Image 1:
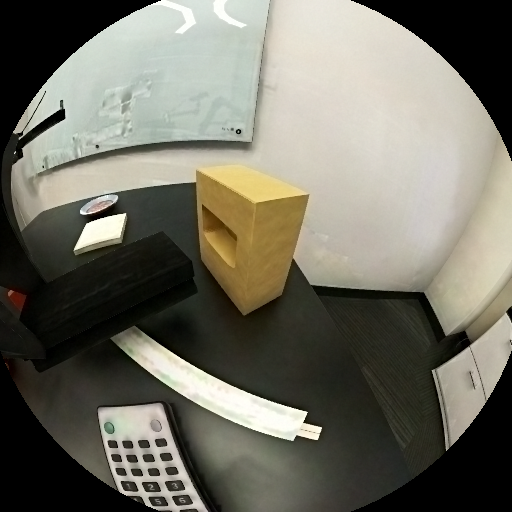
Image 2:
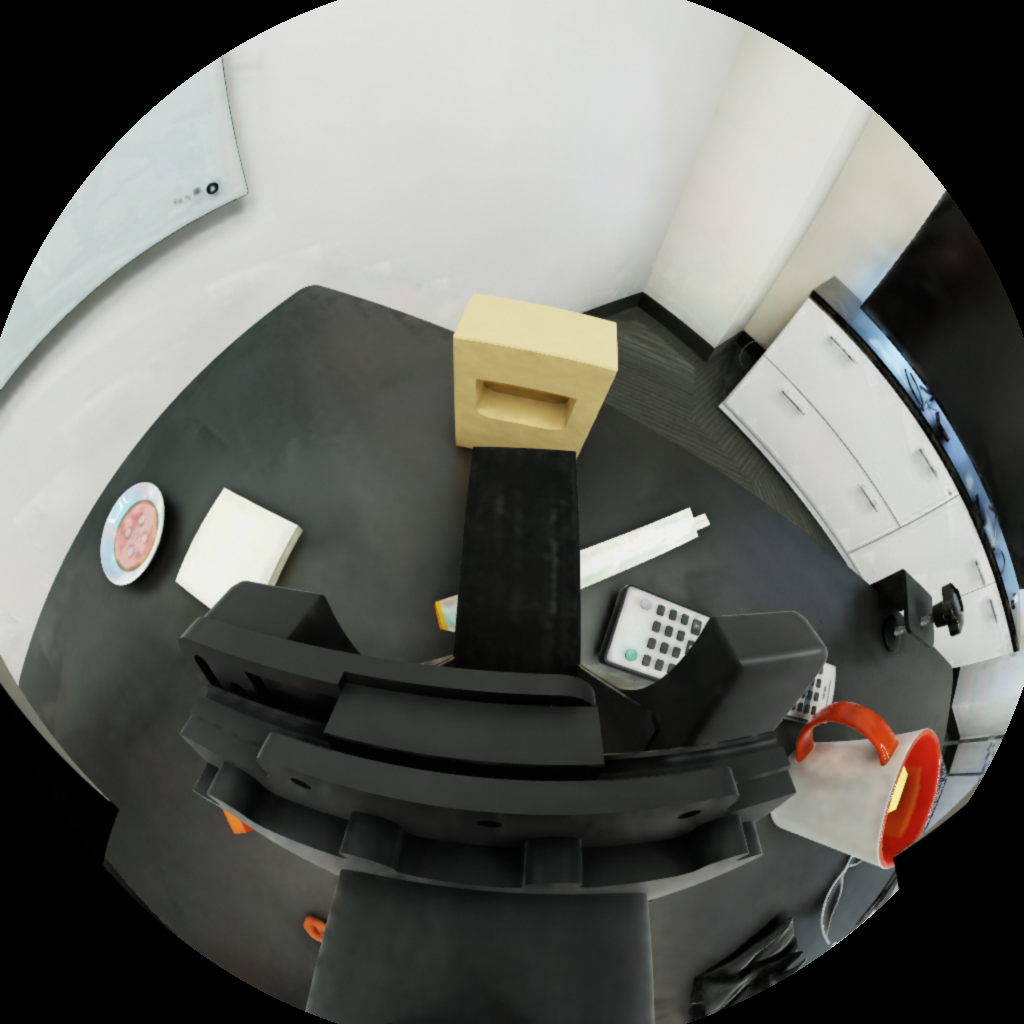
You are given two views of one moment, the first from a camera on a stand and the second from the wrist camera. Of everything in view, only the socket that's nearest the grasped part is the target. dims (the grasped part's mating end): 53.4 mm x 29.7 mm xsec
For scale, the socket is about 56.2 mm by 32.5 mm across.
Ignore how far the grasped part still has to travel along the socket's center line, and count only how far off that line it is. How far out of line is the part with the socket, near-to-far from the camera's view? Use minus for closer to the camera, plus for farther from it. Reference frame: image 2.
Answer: +6.6 mm

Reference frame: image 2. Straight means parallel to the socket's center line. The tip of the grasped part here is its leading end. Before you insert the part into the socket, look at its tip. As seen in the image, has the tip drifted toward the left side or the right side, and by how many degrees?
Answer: The left side, 6.6 degrees

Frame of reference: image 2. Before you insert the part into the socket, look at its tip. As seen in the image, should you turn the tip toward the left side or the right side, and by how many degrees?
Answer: The right side, 6.6 degrees

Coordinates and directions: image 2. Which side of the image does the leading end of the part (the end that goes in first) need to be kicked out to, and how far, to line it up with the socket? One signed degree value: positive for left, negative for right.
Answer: -6.6°

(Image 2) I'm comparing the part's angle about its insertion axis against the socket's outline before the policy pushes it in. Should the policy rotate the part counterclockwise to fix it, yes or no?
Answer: No.

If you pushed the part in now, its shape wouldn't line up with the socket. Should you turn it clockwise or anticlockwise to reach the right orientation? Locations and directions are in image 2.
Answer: Turn it clockwise.

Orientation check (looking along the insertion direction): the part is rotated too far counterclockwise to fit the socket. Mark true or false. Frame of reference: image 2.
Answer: True

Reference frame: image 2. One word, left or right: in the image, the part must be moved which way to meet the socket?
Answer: left

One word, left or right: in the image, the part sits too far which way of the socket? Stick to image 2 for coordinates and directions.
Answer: right

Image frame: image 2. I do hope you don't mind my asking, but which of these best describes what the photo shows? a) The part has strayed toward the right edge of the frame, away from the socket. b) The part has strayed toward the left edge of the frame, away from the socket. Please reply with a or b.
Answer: a
